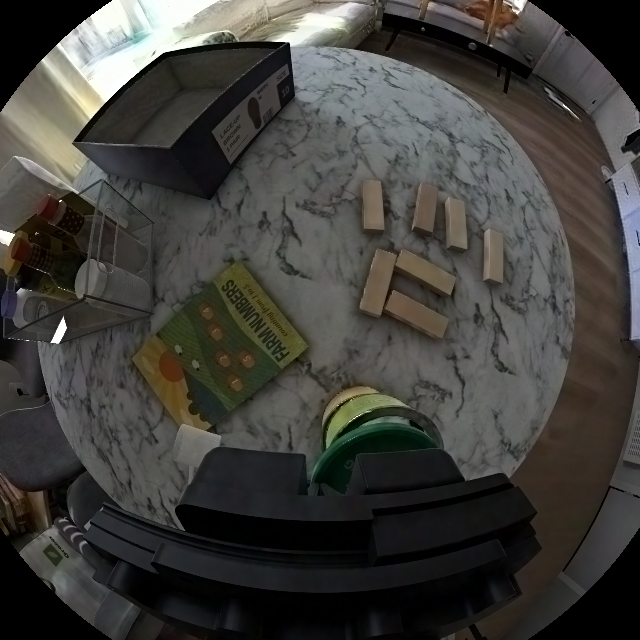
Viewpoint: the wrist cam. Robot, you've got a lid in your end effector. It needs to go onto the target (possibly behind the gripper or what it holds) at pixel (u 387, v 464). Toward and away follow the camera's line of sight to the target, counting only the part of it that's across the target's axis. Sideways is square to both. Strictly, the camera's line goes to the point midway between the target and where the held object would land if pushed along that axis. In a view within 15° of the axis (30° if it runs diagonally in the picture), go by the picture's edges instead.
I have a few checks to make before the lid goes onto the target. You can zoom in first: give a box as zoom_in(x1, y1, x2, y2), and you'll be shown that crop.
zoom_in(210, 270, 500, 560)
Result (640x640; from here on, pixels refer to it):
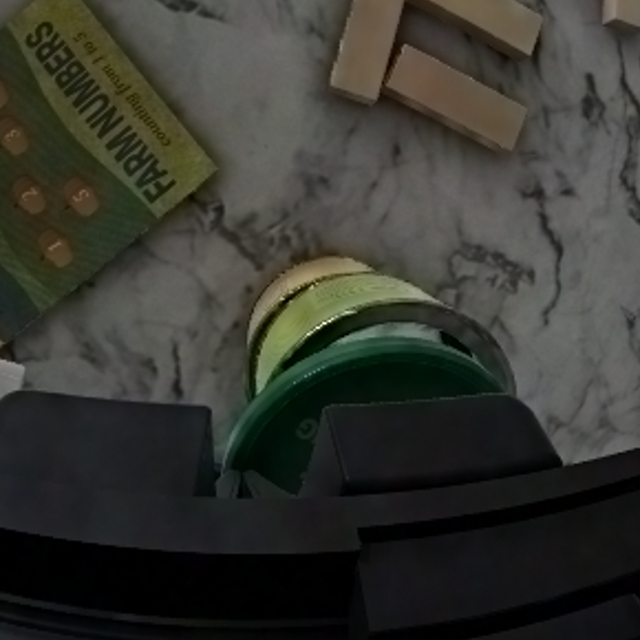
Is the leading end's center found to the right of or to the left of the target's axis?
left
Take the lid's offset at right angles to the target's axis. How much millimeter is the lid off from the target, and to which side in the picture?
10.3 mm to the left
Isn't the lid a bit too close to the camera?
No
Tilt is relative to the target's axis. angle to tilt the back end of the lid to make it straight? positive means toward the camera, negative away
+3°
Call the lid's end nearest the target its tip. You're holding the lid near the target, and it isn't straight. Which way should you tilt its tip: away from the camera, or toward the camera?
away
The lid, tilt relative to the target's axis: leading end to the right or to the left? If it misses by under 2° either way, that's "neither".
neither
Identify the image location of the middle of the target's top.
(392, 430)
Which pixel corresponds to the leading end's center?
(375, 474)
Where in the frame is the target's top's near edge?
(336, 314)
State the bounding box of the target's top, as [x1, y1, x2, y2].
[255, 299, 515, 540]
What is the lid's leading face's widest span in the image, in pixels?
301 px
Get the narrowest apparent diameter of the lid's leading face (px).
237 px
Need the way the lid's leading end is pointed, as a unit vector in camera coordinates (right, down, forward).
[0.00, 0.09, 1.00]
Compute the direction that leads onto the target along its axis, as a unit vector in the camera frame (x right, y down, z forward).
[0.02, 0.14, 0.99]
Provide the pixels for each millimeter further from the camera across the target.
2.7
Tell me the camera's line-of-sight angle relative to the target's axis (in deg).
27°
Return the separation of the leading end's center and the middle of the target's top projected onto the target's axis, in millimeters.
14.1 mm
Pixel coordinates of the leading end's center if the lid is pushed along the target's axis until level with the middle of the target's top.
(367, 454)
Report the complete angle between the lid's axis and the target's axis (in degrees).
3°
